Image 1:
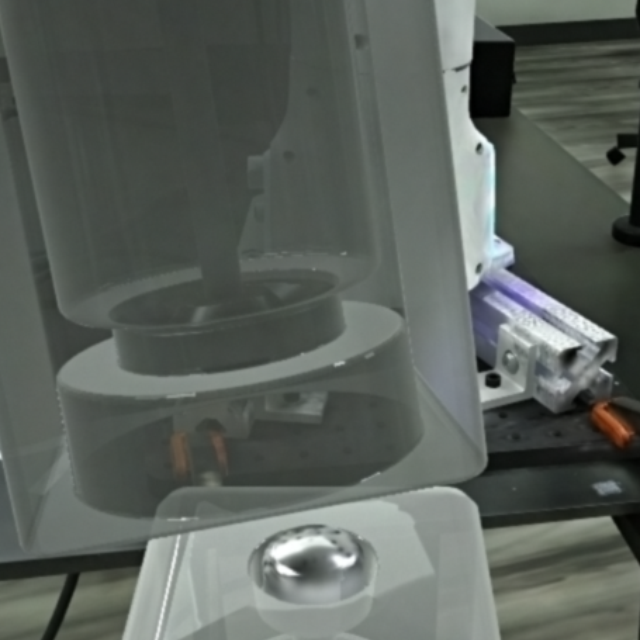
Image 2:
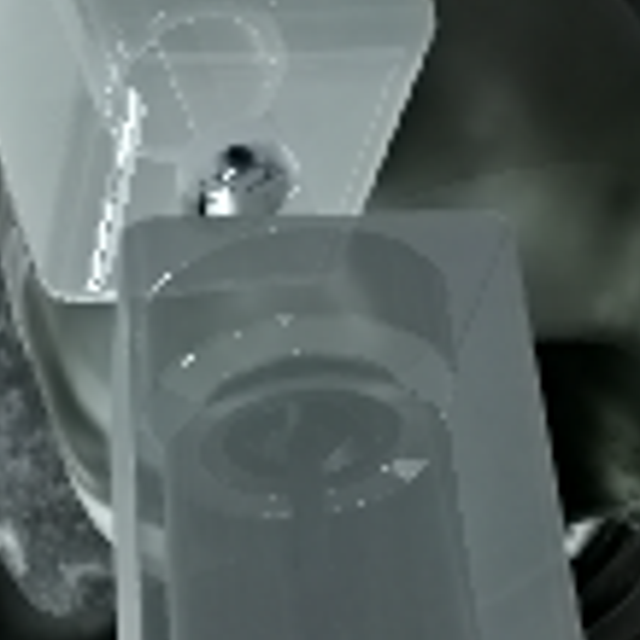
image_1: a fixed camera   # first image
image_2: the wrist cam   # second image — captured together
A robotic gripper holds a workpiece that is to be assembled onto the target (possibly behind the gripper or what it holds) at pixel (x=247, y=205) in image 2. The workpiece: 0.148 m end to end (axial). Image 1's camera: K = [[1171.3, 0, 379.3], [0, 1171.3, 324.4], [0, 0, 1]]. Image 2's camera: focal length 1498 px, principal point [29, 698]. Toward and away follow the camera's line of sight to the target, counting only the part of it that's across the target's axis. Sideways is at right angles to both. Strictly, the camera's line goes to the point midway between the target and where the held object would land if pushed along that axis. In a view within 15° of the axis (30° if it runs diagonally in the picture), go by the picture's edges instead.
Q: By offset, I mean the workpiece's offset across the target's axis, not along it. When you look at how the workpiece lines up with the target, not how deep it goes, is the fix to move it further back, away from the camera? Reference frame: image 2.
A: No

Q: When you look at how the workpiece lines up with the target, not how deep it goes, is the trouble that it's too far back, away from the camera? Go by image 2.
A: Yes

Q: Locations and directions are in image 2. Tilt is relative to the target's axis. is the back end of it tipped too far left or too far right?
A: left
